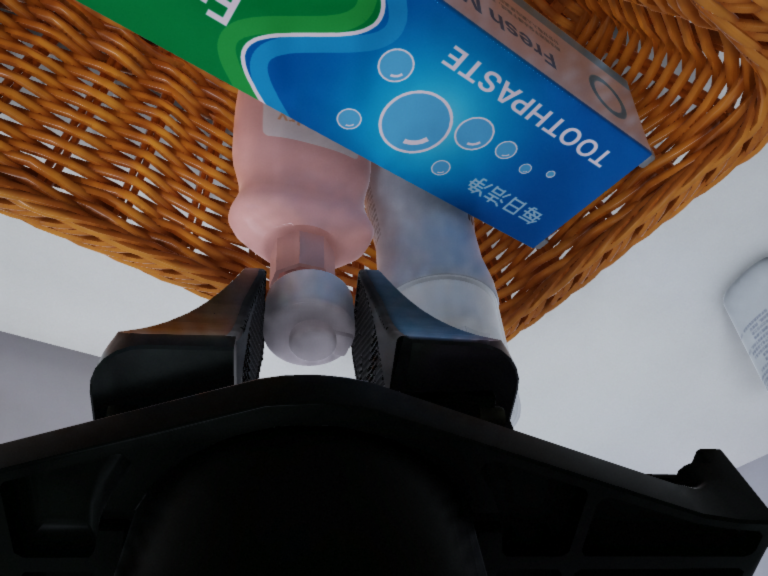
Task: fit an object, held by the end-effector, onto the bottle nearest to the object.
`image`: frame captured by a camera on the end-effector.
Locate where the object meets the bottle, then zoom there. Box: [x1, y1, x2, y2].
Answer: [230, 200, 420, 390]
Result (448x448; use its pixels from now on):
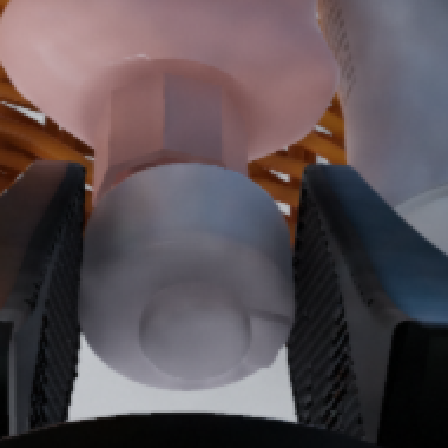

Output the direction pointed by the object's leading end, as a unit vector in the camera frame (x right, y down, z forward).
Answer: [-0.08, -0.63, 0.77]

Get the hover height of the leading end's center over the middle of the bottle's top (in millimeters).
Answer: 10.1

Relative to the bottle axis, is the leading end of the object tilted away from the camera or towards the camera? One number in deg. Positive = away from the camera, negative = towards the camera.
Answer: 10

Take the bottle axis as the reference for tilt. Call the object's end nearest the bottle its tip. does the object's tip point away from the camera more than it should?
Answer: yes

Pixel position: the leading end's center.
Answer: (187, 239)

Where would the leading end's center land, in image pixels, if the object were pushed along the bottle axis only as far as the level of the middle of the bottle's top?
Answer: (187, 178)

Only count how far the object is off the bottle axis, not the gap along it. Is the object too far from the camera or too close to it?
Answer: Too close to the camera, by 4.3 mm.

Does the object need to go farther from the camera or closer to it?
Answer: Farther from the camera, by 4.3 mm.

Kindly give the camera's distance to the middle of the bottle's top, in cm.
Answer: 20.1 cm

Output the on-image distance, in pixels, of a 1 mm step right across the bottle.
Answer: 7.7
